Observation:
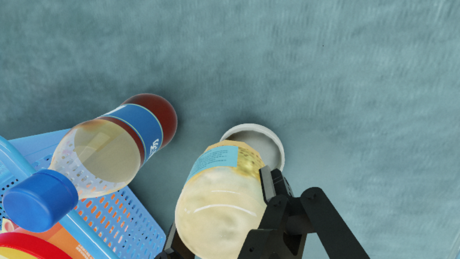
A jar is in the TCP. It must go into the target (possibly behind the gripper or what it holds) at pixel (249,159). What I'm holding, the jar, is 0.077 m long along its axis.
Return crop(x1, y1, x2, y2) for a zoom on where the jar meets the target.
crop(160, 39, 380, 259)
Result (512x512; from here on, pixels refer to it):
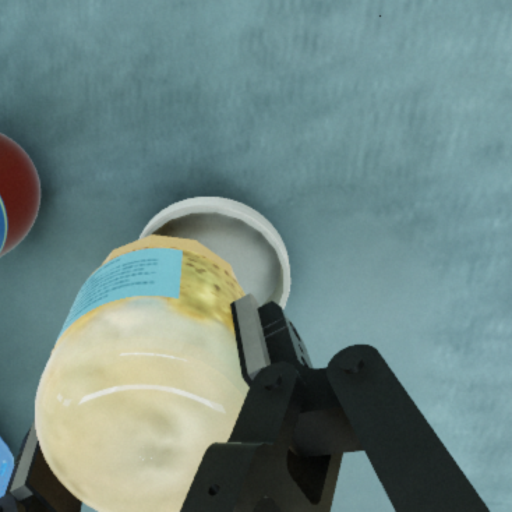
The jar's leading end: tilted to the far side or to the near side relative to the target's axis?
Far side
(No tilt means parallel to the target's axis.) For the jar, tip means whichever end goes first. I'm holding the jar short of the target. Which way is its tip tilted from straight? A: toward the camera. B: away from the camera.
B
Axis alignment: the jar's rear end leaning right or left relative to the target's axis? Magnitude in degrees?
4.6° right
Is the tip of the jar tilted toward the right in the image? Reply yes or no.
no
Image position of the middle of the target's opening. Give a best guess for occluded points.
(207, 280)
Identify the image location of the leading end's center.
(165, 309)
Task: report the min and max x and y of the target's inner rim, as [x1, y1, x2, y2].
[135, 212, 283, 343]
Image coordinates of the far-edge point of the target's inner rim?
(193, 341)
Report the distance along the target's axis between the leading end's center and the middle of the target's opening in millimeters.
27 mm
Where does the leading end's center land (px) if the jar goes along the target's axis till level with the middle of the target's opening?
(174, 276)
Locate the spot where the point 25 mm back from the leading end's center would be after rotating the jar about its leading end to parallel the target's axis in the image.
(154, 347)
